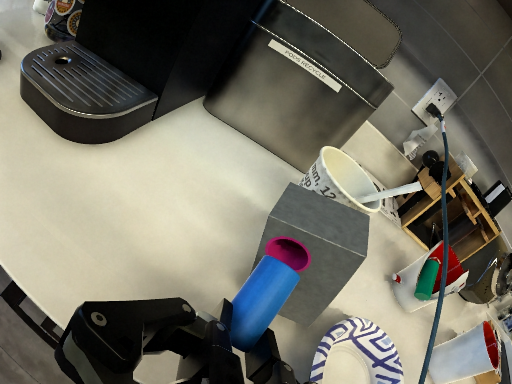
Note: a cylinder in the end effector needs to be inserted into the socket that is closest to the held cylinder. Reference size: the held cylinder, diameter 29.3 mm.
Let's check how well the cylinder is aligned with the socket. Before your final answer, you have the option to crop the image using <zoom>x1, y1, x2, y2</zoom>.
<zoom>180, 210, 350, 380</zoom>
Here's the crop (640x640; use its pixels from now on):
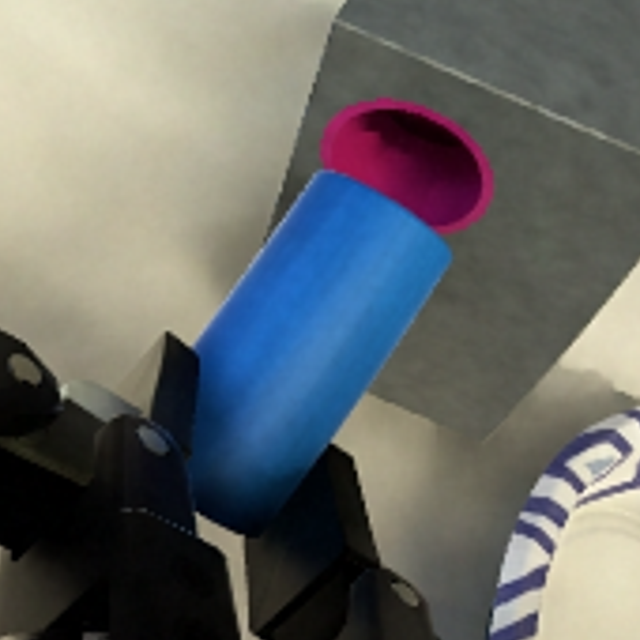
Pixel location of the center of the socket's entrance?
[405, 171]
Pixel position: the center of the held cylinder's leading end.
[385, 214]
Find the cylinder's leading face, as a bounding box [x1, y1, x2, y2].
[317, 167, 455, 258]
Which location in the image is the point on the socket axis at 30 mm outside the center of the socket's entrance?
[349, 288]
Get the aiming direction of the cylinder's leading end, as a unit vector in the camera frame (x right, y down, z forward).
[0.56, -0.74, 0.37]
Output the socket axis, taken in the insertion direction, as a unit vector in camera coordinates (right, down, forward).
[0.39, -0.47, 0.79]
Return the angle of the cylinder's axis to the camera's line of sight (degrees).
79°
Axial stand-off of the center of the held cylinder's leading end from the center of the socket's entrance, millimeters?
11.4 mm
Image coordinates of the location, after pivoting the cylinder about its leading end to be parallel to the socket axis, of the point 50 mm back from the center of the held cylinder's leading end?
[272, 439]
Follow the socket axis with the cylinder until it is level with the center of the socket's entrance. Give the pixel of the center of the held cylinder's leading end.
[404, 172]
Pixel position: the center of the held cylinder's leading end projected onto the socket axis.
[385, 212]
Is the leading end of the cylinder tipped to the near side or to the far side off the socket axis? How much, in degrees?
Near side, 29°
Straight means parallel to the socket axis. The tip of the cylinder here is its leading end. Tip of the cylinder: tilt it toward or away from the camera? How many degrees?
Away, 29°
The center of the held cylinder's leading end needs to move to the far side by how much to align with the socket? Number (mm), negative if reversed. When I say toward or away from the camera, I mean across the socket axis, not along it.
-0.4
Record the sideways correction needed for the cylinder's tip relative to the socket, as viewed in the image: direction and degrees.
Left, 8°
